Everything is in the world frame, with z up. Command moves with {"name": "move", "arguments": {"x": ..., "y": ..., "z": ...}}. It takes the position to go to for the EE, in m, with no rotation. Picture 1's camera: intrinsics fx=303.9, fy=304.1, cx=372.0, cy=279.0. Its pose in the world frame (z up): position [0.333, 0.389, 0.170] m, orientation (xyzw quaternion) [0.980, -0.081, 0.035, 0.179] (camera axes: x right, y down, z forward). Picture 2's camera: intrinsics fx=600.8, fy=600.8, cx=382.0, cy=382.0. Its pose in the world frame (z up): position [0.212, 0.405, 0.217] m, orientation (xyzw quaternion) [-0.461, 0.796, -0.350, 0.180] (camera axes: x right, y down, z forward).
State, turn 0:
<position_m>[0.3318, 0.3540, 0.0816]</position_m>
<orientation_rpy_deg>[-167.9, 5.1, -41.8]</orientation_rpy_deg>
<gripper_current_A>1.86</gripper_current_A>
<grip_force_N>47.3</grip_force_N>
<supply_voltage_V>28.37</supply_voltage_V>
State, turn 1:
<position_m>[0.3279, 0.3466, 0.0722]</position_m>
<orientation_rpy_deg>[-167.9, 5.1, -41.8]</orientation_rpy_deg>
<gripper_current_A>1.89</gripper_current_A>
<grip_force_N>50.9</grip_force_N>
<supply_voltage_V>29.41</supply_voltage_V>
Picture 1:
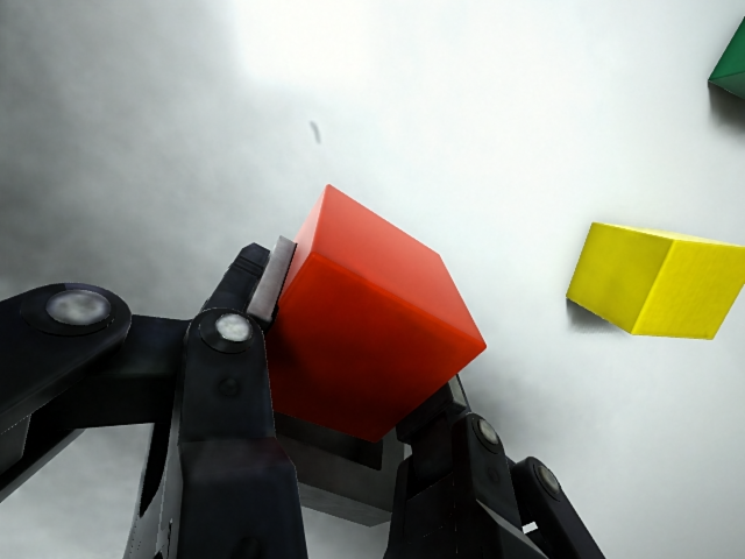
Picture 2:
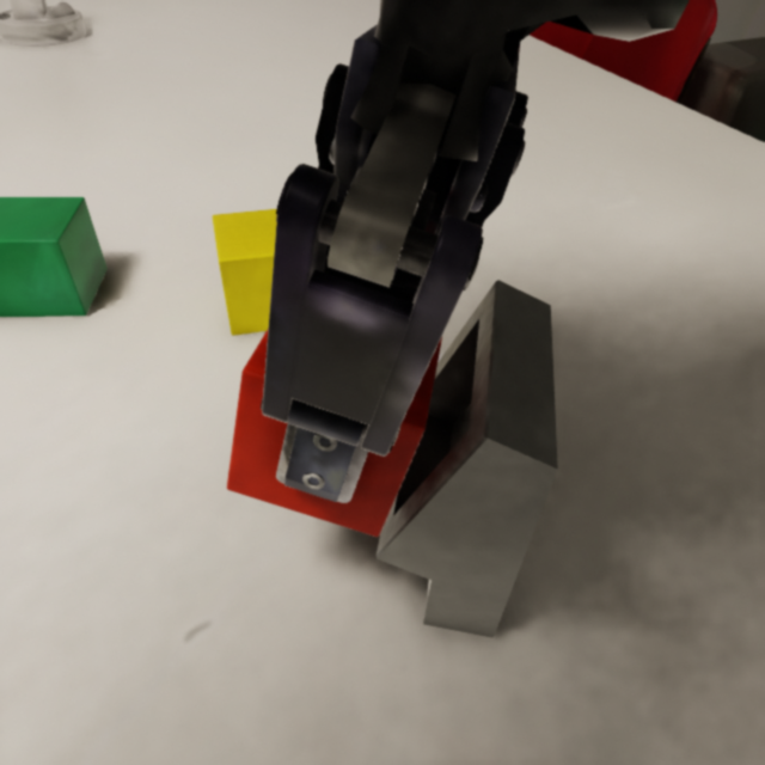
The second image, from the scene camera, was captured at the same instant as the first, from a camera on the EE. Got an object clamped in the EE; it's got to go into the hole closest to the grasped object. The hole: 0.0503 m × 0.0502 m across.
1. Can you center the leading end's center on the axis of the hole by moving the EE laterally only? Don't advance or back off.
{"name": "move", "arguments": {"x": 0.3360, "y": 0.3398, "z": 0.0718}}

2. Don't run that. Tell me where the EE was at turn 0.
[0.3318, 0.3540, 0.0816]
